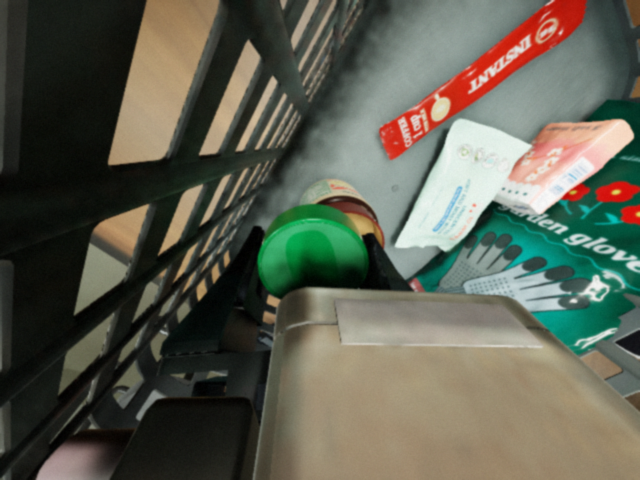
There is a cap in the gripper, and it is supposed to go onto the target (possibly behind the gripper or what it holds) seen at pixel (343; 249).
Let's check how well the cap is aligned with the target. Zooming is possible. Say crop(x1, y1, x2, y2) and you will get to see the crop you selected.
crop(200, 140, 440, 380)
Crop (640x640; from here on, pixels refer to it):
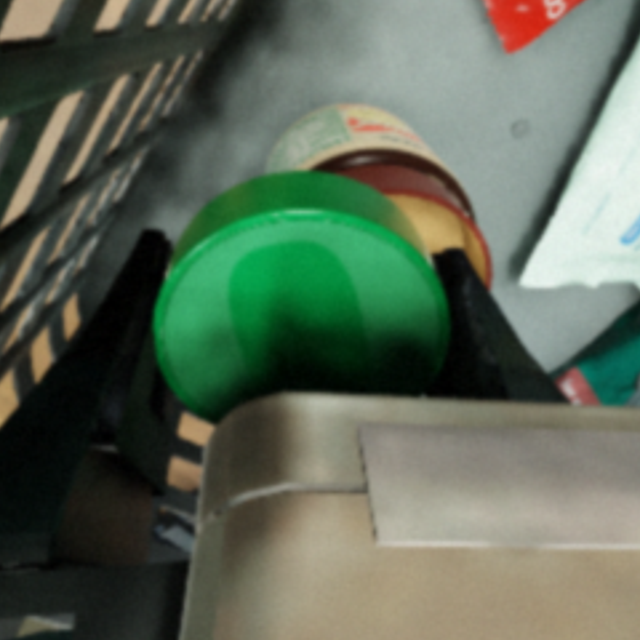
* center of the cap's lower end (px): [302, 295]
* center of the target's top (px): [383, 293]
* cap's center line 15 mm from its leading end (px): [303, 331]
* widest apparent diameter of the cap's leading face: 264 px
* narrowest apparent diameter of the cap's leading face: 221 px
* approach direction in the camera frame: [-0.08, -0.49, 0.87]
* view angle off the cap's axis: 33.3°
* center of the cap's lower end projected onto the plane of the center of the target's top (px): [301, 289]
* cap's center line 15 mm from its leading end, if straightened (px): [305, 330]

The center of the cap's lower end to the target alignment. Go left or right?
right

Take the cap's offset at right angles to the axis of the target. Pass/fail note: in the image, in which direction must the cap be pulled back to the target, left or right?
Right

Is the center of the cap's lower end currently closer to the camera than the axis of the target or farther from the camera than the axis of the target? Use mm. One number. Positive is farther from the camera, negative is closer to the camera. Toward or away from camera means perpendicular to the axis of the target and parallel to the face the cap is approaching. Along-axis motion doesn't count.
-6.6

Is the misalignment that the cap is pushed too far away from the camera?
No

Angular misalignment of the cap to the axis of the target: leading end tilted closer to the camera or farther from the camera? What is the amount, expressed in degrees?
0.4° closer

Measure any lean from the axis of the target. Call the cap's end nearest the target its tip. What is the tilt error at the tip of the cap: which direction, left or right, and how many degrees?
Right, 2.1°

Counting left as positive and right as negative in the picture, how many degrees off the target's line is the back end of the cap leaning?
2.1°
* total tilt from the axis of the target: 2.2°
